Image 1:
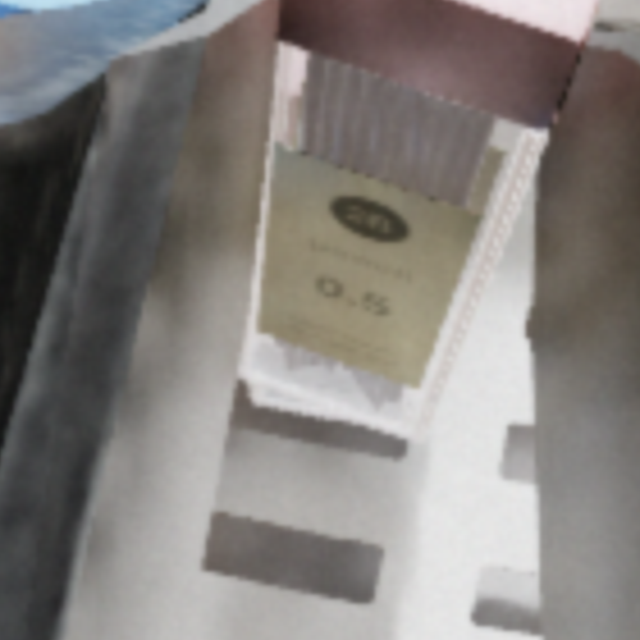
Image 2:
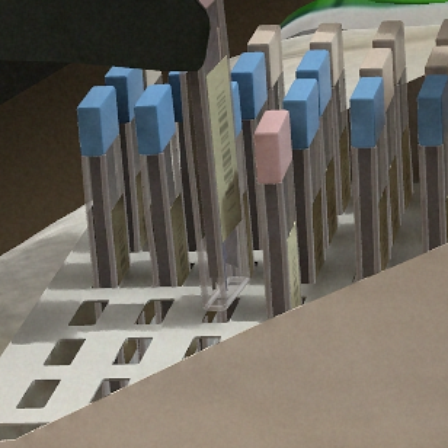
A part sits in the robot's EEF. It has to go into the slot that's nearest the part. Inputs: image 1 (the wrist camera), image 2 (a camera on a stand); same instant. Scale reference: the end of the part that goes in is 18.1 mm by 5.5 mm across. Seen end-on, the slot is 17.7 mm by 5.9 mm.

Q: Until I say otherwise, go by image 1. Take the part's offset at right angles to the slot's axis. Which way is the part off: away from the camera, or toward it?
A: away

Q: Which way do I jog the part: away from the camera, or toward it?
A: toward

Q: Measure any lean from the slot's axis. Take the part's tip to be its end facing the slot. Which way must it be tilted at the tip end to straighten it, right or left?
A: right

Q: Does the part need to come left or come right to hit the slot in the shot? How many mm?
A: Left, 2 mm

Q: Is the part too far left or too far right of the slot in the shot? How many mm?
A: Right, 2 mm

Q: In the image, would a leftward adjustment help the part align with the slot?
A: Yes

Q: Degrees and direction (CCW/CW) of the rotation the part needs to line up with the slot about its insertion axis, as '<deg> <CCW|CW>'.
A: 8 CCW
